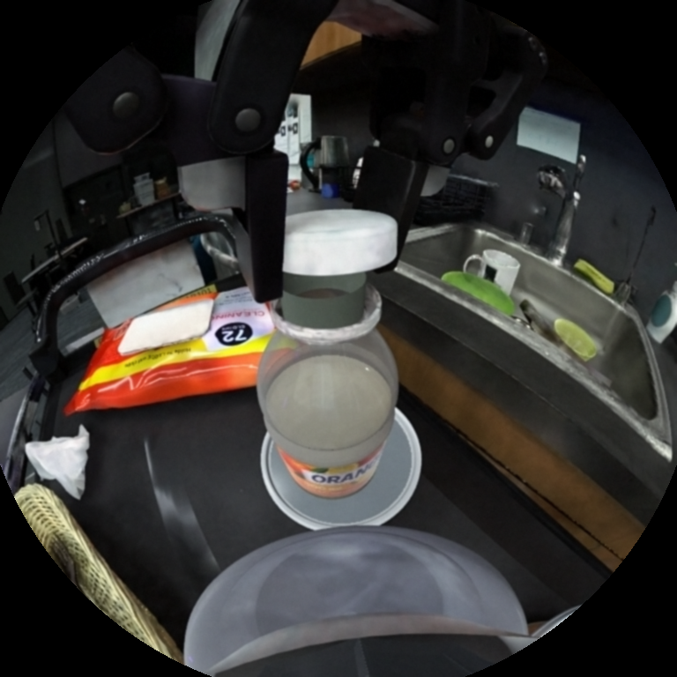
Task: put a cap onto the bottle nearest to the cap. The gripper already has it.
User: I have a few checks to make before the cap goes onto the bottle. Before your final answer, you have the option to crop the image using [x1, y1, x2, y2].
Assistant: [200, 150, 460, 410]
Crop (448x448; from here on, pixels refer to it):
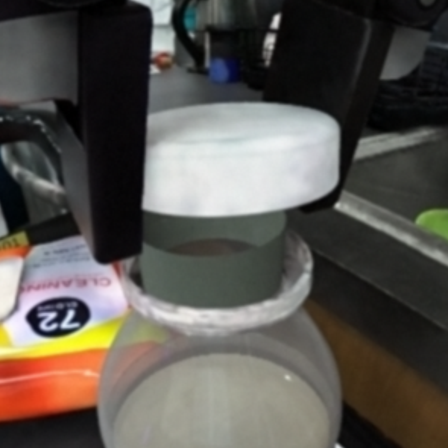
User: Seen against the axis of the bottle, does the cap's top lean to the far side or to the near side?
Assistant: Far side
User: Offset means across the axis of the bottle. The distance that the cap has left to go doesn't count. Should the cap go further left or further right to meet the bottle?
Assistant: left
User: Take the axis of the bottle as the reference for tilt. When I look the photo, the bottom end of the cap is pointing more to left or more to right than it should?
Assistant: right
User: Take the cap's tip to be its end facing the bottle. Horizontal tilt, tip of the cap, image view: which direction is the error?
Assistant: Right
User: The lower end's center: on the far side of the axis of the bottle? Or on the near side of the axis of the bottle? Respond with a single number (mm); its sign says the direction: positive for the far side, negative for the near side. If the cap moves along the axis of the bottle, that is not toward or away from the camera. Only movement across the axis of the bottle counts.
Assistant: -1.5
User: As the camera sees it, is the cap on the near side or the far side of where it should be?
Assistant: the near side
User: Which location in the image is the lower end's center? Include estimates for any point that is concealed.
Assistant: [226, 174]
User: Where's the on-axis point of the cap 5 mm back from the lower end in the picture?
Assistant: [224, 145]
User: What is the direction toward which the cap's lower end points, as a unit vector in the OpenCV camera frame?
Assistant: [0.05, 0.79, 0.61]
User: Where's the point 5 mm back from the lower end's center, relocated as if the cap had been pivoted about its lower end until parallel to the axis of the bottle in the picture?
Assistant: [225, 145]
